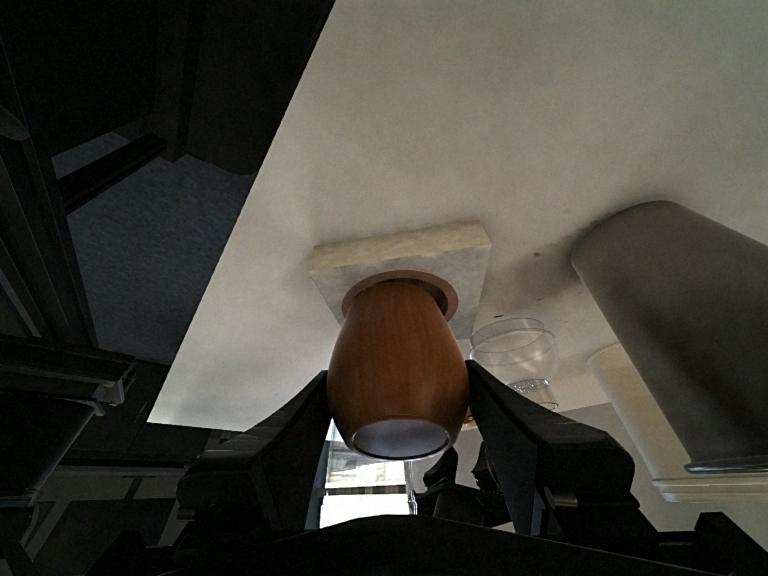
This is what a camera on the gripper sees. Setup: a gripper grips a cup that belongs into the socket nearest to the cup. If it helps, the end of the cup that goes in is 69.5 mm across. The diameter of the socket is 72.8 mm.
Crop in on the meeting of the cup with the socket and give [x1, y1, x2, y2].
[220, 170, 540, 490]
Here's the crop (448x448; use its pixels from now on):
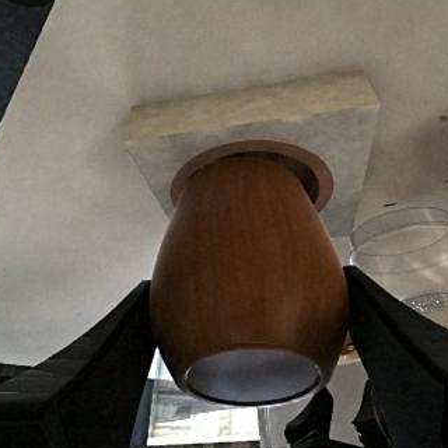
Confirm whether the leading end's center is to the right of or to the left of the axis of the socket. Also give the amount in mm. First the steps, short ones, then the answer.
Leading end at (242, 207), socket at (251, 197)
Gap along the axis ≈ 8.6 mm
Pushed straight in, it lands at (241, 193)
Its miss has a component of 9.3 px left
Scale that way ≈ 1.86 px/mm
Offset = 9.3 / 1.86 = 5.0 mm
Answer: Left, 5.0 mm
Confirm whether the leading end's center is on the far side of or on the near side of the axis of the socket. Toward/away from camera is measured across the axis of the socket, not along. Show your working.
Leading end at (242, 207), socket at (251, 197)
Gap along the axis ≈ 8.6 mm
Pushed straight in, it lands at (241, 193)
Its miss has a component of 4.3 px to the near side
Scale that way ≈ 1.08 px/mm
Offset = 4.3 / 1.08 = 4.0 mm
Answer: Near side
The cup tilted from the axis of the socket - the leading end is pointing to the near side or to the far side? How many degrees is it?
Far side, 12°
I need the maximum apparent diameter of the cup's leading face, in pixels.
127 px
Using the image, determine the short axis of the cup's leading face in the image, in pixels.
92 px
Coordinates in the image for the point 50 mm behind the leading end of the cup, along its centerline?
(247, 295)
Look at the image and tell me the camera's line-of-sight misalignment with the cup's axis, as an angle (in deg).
44°
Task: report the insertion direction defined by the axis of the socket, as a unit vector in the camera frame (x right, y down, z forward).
[-0.02, -0.76, 0.65]
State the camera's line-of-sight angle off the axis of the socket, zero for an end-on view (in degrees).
55°
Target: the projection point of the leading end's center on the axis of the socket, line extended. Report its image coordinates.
(252, 210)
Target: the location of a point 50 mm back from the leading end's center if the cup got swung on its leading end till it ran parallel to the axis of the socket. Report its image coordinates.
(248, 307)
